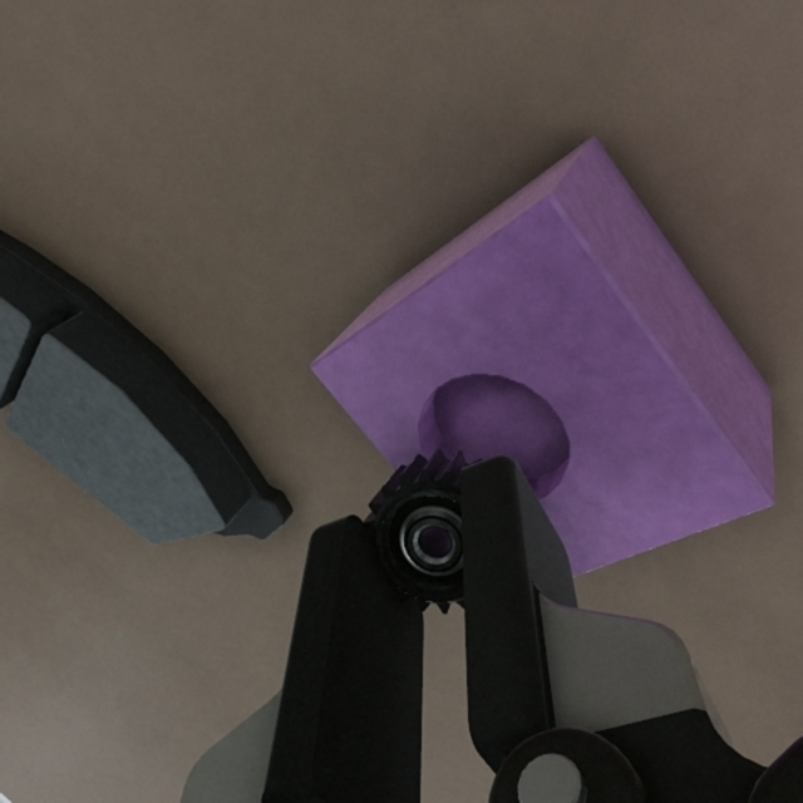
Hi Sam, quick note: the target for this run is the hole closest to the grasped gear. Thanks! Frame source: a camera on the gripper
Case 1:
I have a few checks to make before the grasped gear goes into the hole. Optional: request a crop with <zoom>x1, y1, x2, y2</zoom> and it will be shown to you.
<zoom>330, 360, 750, 780</zoom>
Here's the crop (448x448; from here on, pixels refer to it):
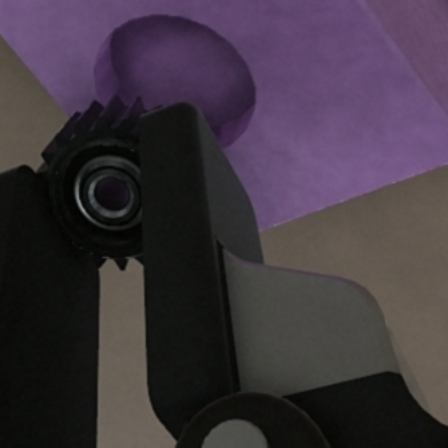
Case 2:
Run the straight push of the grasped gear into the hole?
Not yet. Tilt the grasped gear's tail end 19° away from the camera, pivoting on its leading end. Move the grasped gear 1 mm right and 11 mm toward the camera. Then slide it straight in.
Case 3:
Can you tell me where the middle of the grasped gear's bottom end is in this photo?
(127, 164)
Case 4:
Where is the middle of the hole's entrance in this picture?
(172, 88)
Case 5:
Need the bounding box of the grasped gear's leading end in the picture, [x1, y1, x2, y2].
[56, 93, 201, 233]
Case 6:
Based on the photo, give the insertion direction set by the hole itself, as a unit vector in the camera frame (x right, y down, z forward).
[0.36, -0.49, 0.80]
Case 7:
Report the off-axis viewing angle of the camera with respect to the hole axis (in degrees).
36
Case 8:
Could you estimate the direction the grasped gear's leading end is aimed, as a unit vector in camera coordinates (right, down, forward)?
[0.24, -0.21, 0.95]
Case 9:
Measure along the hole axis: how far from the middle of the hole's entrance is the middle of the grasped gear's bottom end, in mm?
5 mm
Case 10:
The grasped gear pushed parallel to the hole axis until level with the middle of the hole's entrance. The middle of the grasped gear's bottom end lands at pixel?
(138, 142)
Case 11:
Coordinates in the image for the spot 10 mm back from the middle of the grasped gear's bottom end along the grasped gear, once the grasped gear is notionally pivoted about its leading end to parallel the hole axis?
(102, 212)
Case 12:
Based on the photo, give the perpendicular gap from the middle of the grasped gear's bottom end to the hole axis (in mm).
11
